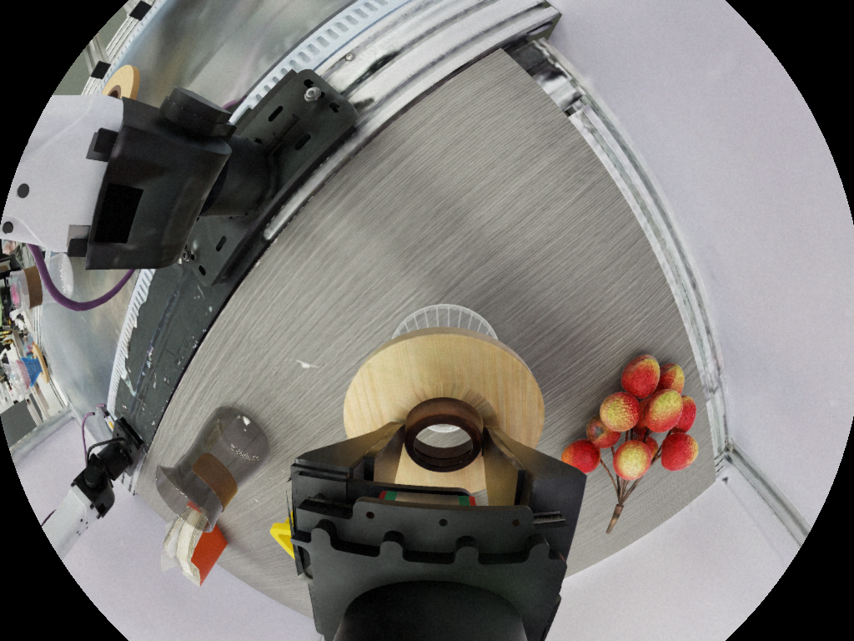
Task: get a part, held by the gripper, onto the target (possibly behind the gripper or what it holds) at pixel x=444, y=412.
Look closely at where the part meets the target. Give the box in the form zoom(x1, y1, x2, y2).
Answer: zoom(290, 230, 560, 500)
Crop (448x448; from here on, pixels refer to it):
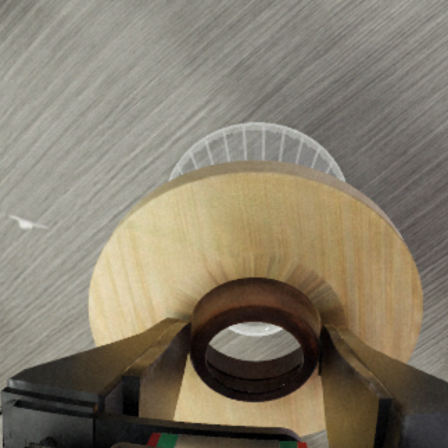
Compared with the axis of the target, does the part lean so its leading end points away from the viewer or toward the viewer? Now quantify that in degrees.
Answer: 1° away
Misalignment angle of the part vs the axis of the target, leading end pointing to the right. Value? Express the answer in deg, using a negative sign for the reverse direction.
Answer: 1
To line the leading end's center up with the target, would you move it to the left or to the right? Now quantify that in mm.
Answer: 0.3 mm right
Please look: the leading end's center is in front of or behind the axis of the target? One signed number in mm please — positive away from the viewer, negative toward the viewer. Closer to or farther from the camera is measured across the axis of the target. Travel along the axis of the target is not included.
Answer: 4.0
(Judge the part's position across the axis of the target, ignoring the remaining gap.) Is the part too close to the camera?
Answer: No.
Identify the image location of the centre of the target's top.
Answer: (256, 302)
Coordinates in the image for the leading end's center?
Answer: (255, 313)
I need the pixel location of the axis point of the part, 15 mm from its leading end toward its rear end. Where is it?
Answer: (254, 338)
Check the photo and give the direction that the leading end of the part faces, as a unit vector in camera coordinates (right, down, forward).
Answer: [0.06, -0.29, 0.96]
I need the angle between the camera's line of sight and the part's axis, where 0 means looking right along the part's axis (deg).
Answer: 35
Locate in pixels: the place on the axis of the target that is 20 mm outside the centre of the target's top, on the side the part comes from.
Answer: (256, 335)
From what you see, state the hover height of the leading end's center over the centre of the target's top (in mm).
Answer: 1.6
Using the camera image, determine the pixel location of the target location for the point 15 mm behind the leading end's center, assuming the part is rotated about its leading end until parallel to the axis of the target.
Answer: (255, 338)
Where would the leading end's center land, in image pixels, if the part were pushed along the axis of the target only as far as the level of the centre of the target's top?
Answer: (255, 311)
